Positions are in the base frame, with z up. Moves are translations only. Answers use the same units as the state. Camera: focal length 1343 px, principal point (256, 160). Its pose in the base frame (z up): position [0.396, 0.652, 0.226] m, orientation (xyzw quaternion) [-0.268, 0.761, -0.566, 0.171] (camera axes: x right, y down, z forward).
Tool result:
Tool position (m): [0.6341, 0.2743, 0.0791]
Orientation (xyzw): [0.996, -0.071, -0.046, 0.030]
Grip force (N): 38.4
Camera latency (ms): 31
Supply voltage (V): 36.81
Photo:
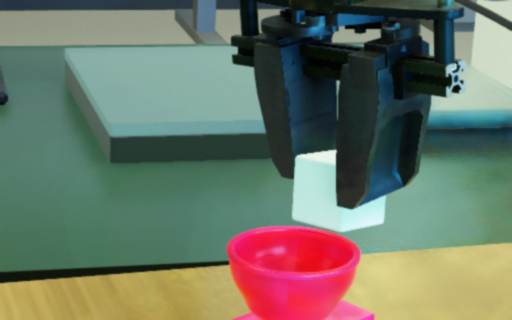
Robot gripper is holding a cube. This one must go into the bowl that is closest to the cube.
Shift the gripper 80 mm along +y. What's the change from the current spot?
[0.0000, 0.0800, 0.0000]

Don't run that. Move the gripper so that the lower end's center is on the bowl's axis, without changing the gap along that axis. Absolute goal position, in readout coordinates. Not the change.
[0.6454, 0.2842, 0.0791]
